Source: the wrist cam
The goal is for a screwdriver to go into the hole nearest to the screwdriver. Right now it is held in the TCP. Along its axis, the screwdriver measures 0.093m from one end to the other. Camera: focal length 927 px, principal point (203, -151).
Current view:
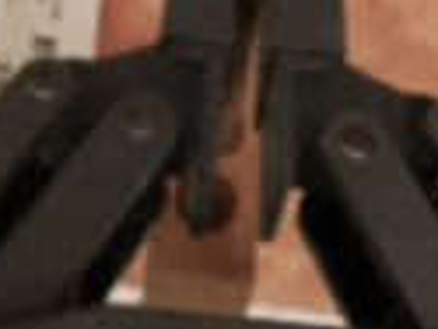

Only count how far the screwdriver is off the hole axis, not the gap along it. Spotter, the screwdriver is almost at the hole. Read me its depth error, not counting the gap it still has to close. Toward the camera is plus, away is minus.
+3.2 mm
